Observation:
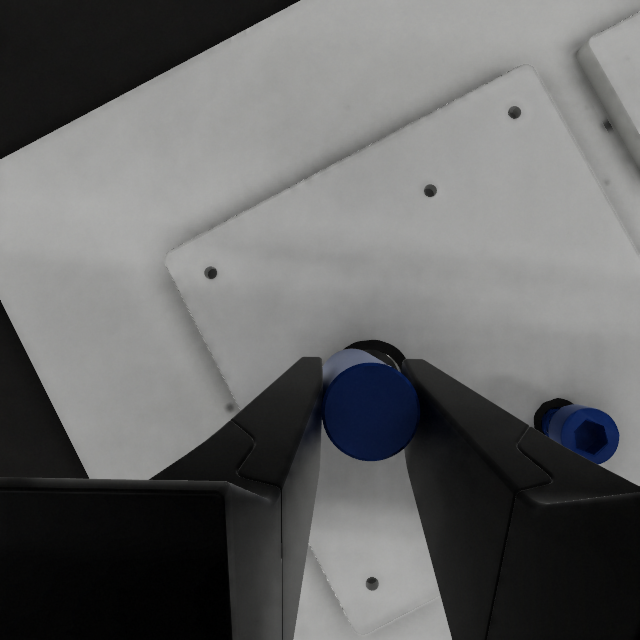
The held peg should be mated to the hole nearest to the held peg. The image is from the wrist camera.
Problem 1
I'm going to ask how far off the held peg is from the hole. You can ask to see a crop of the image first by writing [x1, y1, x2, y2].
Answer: [240, 250, 440, 450]
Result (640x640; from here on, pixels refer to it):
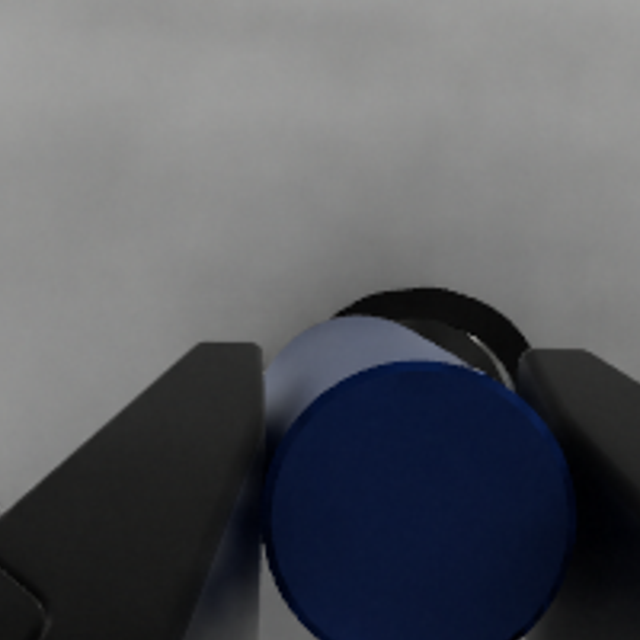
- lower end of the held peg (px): (357, 417)
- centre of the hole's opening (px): (415, 424)
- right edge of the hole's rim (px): (522, 424)
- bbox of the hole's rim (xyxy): [309, 318, 521, 530]
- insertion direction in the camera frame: [0.03, 0.04, 1.00]
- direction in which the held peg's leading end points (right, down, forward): [-0.01, 0.01, 1.00]
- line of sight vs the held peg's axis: 7°
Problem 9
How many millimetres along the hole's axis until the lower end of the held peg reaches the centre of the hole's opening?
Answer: Hard to tell when looking along the axis: probably 0 to 7 mm. A side view would help.
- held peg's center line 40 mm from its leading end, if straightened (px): (378, 466)
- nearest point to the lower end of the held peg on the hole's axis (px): (419, 428)
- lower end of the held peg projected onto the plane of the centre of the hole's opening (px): (355, 414)
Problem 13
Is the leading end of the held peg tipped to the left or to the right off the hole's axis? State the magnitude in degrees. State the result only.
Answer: left, 2°
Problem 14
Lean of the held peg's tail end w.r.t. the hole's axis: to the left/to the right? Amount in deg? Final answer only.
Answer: right, 2°
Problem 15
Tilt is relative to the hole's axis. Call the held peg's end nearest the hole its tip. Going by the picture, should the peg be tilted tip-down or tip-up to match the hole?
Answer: tip-down
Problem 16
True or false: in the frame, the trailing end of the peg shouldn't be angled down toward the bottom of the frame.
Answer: True
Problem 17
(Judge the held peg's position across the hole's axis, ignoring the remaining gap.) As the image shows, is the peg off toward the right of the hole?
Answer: No
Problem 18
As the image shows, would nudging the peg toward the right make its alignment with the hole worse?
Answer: No
